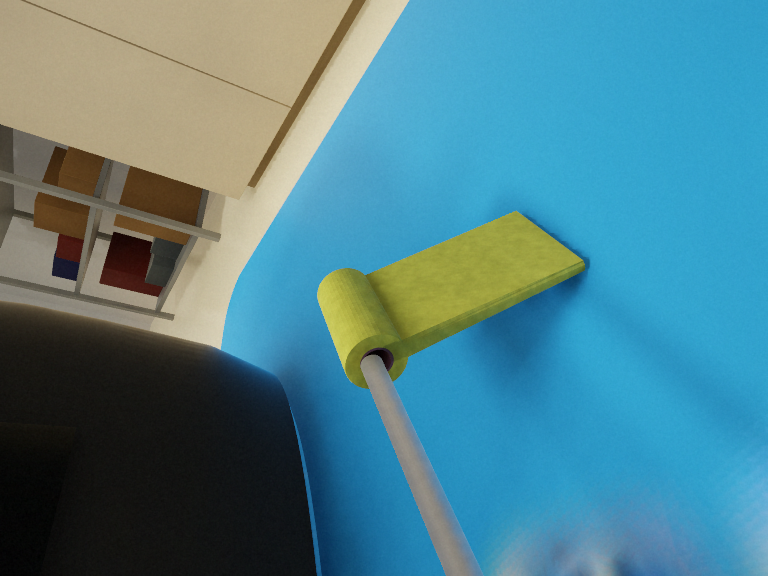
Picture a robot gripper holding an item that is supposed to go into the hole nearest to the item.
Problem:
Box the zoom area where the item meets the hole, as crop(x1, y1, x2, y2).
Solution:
crop(320, 330, 440, 450)
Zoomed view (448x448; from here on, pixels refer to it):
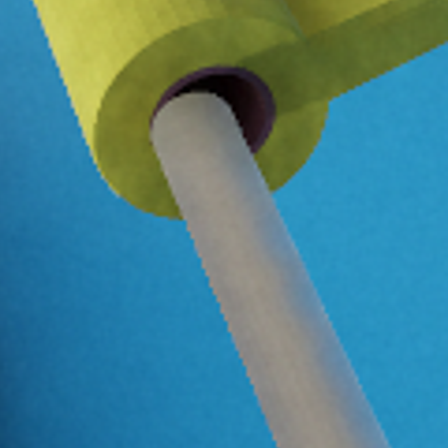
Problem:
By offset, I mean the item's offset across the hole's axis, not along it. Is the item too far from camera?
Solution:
No
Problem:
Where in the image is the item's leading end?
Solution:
(190, 124)
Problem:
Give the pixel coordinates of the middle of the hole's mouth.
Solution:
(213, 120)
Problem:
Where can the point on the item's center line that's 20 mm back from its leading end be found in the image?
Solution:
(271, 308)
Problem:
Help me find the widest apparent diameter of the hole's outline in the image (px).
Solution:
110 px
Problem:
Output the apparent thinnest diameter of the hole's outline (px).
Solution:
89 px
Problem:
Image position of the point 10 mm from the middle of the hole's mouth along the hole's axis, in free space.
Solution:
(252, 204)
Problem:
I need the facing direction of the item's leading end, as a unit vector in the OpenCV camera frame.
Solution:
[-0.27, -0.47, 0.84]
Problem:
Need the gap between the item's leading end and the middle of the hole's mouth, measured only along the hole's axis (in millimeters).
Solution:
1.4 mm
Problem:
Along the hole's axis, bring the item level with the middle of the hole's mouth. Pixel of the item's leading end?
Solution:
(185, 113)
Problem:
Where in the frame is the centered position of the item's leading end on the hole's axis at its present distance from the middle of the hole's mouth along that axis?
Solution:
(218, 131)
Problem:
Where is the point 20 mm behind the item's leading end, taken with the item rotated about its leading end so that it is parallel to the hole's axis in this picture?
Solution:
(272, 305)
